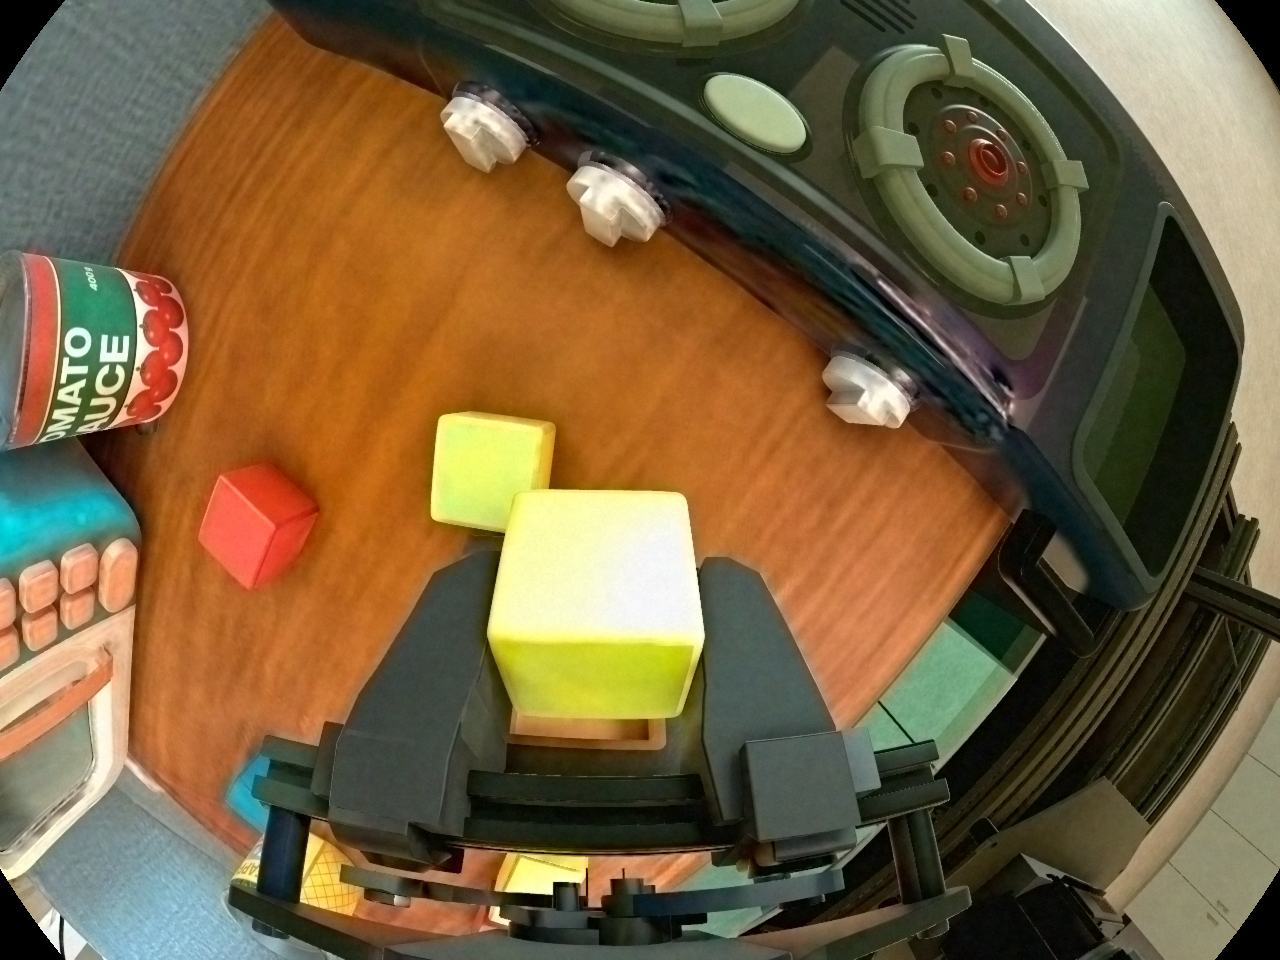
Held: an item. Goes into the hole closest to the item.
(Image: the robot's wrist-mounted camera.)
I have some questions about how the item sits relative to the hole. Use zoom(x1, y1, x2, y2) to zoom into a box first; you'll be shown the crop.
zoom(420, 460, 880, 920)
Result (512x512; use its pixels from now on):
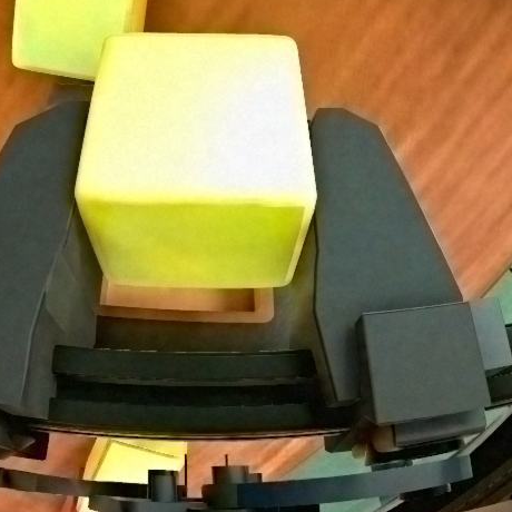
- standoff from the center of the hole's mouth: 1.81 cm
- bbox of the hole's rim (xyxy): [86, 173, 261, 311]

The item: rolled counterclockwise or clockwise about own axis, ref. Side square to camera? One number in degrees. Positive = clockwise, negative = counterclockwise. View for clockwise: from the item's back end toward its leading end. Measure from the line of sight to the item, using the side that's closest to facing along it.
3
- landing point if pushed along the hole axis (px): x=201, y=263

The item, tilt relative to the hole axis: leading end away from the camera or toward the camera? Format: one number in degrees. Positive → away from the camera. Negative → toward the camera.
5
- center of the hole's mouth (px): x=177, y=238

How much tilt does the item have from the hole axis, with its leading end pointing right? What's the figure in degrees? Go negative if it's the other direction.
1

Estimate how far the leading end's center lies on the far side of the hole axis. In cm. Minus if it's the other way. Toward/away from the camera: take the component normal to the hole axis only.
-0.62
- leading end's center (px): x=199, y=212
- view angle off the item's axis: 29°
